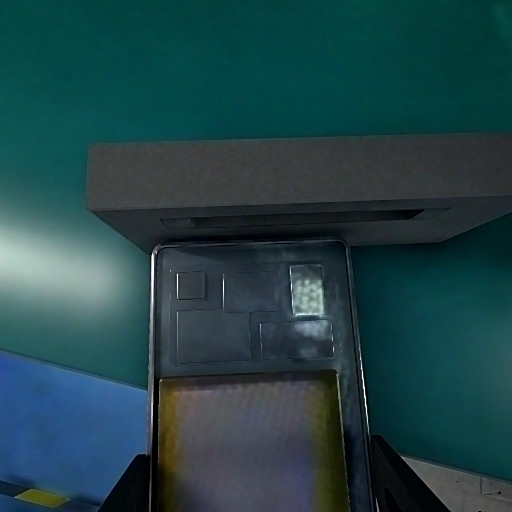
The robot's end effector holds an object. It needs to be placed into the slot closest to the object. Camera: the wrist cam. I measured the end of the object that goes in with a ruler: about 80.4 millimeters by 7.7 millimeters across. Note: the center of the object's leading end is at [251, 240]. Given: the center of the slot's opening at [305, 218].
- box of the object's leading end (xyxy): [156, 235, 345, 246]
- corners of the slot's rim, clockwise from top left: [186, 218], [426, 209], [410, 219], [191, 228]
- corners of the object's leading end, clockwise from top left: [156, 241], [345, 235], [340, 240], [161, 246]
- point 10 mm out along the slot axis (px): [307, 245]
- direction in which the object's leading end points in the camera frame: [-0.04, -0.98, 0.21]
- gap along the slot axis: 0.24 cm
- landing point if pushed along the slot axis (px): [251, 235]
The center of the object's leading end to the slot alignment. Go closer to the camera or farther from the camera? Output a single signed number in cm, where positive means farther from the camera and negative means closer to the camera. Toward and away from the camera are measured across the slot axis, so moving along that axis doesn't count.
-1.71
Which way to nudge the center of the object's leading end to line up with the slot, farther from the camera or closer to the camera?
closer
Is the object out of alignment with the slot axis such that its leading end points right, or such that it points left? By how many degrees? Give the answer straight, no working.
0.8 deg right
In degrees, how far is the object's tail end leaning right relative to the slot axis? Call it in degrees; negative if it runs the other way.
-0.8
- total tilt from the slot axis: 0.9 deg
